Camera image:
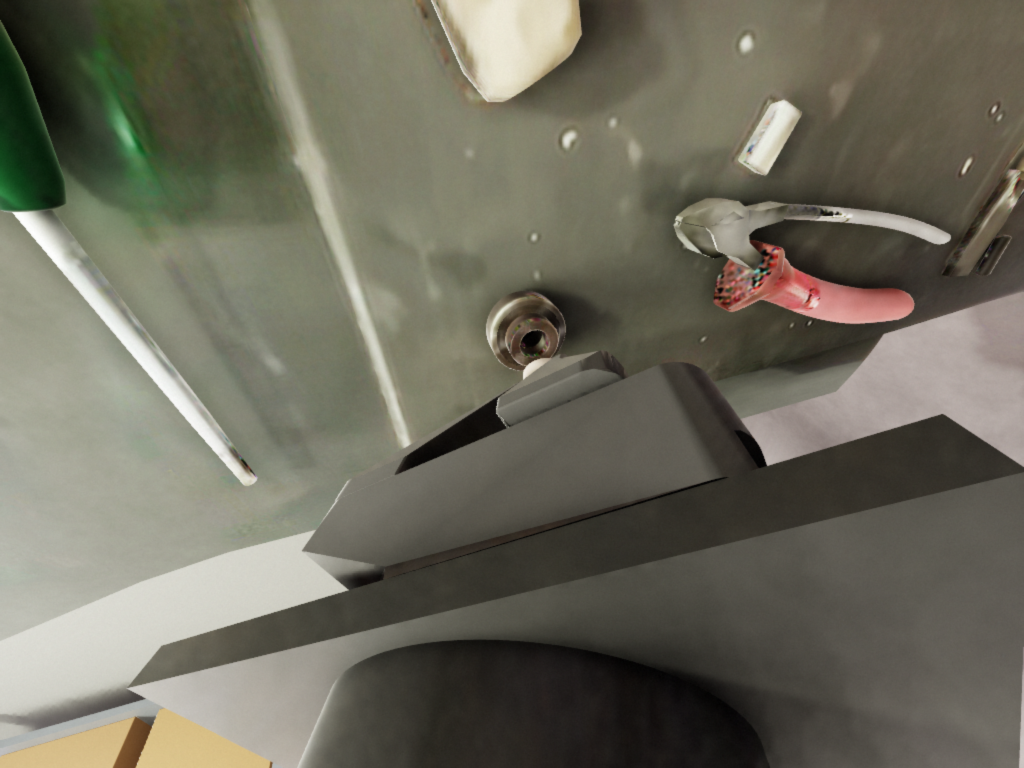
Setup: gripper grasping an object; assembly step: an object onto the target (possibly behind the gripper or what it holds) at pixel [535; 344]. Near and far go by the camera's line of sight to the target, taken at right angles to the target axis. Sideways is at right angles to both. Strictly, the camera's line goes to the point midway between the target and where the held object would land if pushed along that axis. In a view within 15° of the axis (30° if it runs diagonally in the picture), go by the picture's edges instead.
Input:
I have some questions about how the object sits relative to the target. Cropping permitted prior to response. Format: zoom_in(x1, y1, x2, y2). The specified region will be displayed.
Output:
zoom_in(470, 280, 630, 440)
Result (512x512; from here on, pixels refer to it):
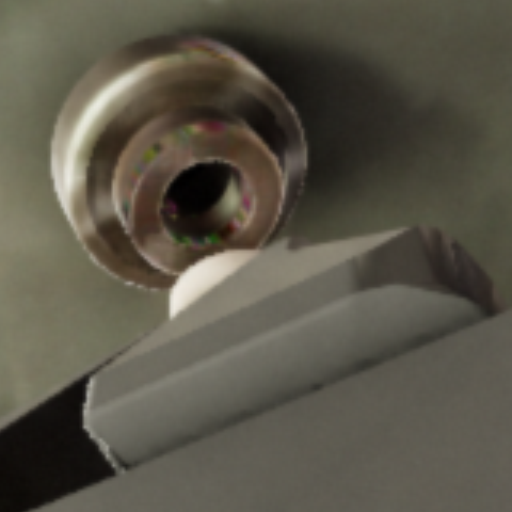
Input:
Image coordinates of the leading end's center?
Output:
[238, 294]
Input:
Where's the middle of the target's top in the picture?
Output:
[208, 207]
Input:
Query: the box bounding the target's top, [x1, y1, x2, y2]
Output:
[127, 130, 286, 279]
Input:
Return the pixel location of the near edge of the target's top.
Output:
[167, 146]
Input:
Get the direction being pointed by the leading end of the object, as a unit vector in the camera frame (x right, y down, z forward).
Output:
[-0.07, -0.73, 0.68]
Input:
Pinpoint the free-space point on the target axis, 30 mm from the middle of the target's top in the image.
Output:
[306, 347]
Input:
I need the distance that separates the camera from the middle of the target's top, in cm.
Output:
14.0 cm
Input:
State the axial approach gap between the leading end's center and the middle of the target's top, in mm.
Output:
5 mm
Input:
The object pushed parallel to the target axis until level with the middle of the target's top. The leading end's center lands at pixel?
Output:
[223, 273]
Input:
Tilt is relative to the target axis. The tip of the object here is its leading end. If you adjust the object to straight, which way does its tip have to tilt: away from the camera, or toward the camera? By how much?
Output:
Away from the camera, 6.8 degrees
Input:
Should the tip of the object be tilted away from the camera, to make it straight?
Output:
Yes
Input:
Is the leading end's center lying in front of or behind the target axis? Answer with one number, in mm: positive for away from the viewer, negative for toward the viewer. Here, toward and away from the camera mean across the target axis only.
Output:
9
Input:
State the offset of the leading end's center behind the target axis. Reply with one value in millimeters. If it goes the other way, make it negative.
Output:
9
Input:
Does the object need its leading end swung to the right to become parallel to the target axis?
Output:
no
